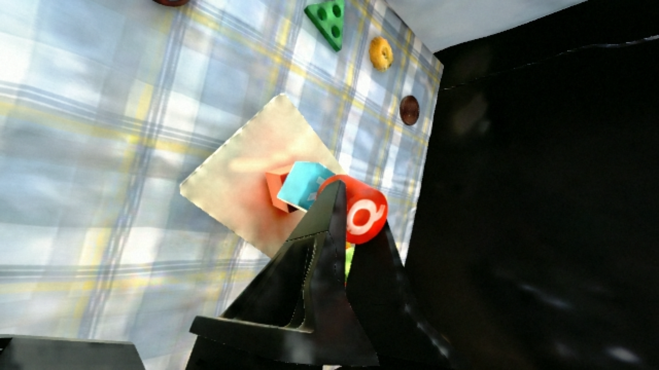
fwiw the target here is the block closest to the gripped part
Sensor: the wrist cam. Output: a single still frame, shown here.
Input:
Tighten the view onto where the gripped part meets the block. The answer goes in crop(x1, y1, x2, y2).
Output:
crop(270, 120, 400, 250)
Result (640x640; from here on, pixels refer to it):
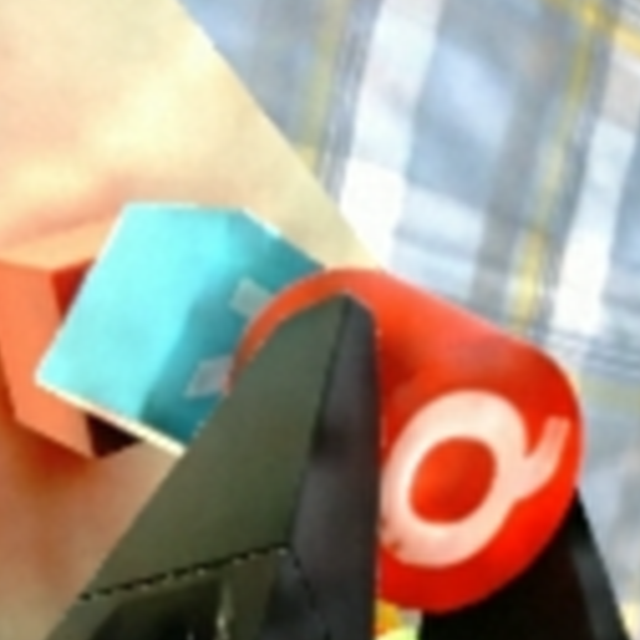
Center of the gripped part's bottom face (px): (333, 384)
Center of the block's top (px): (272, 362)
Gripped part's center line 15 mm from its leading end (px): (399, 431)
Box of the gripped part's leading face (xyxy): [220, 265, 436, 498]
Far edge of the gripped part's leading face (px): (425, 409)
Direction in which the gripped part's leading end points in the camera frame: [-0.46, -0.30, 0.84]
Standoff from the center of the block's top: 8.0 mm
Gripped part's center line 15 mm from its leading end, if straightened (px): (415, 406)
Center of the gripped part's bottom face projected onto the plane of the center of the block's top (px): (295, 374)
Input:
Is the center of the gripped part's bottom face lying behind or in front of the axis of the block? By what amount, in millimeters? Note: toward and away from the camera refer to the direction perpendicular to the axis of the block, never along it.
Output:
Behind, 3.9 mm
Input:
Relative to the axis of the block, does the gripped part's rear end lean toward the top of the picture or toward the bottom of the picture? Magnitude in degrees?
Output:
Down, 12°
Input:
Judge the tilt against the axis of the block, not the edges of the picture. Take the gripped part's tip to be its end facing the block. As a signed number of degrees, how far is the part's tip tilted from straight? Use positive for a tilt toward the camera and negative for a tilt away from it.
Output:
-4°
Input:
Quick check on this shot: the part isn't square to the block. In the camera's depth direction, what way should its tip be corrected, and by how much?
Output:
Toward the camera, 4°
